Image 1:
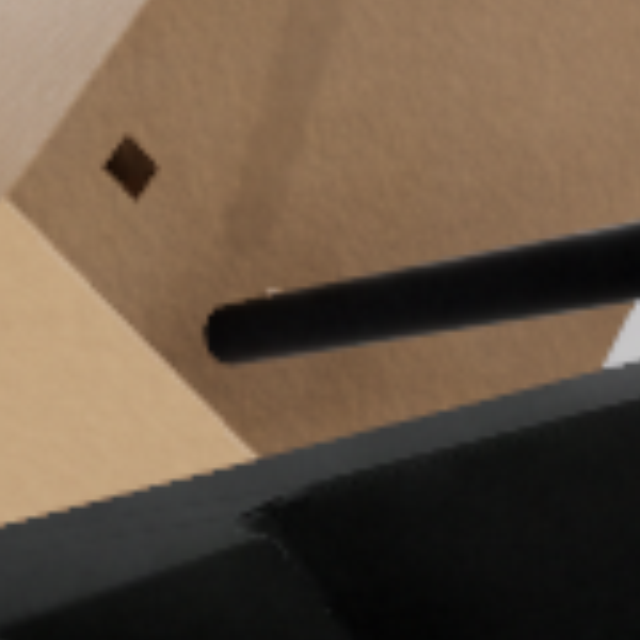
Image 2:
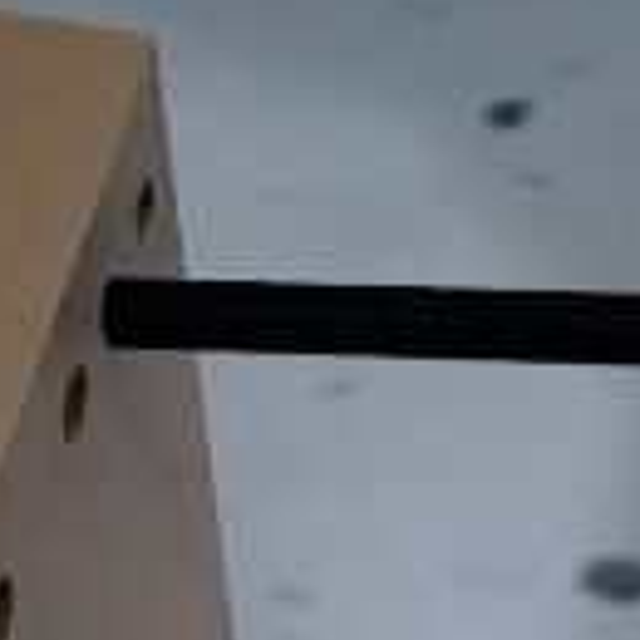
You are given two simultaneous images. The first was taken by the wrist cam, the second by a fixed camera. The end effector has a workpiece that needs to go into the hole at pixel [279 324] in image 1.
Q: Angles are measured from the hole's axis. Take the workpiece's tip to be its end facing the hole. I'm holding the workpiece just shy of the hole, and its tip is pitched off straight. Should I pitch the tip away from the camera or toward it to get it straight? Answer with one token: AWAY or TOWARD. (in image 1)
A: TOWARD
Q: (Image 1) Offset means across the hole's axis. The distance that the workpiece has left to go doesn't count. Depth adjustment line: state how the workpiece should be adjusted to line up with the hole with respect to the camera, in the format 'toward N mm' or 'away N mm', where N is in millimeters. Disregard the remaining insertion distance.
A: away 7 mm
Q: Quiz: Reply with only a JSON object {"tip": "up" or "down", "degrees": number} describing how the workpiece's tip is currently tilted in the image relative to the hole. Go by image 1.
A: {"tip": "up", "degrees": 3}
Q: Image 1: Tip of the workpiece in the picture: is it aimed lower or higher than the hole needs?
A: higher
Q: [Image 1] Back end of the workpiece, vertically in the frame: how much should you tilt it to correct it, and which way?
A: 3°, up
